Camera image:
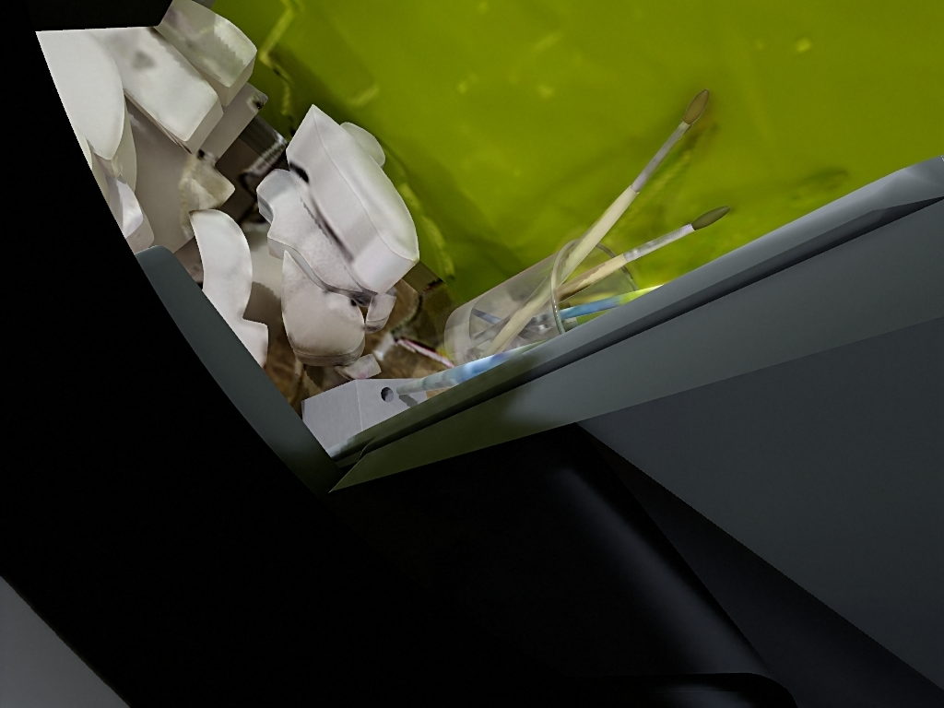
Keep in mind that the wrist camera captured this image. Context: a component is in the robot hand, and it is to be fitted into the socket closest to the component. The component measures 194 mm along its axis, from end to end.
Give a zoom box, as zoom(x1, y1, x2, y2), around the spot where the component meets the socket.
zoom(360, 330, 460, 430)
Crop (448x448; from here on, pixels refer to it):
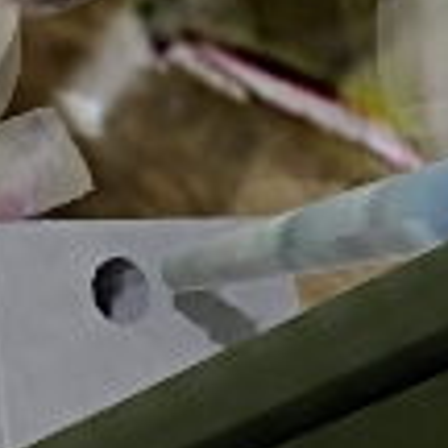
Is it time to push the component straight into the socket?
No. Tilt the component's tail end 17° away from the camera, pivoting on its leading end. Move the component 4 mm towards the camera. Then push it straight in.
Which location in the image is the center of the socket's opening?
(121, 291)
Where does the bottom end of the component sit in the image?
(180, 272)
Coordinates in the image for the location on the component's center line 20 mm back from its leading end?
(263, 252)
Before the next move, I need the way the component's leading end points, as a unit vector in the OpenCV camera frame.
[-0.44, 0.13, 0.89]
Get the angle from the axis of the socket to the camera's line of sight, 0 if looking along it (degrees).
36
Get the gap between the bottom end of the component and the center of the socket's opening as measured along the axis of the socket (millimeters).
3
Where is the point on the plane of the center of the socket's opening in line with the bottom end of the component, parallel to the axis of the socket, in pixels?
(158, 279)
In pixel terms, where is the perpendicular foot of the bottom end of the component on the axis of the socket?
(143, 283)
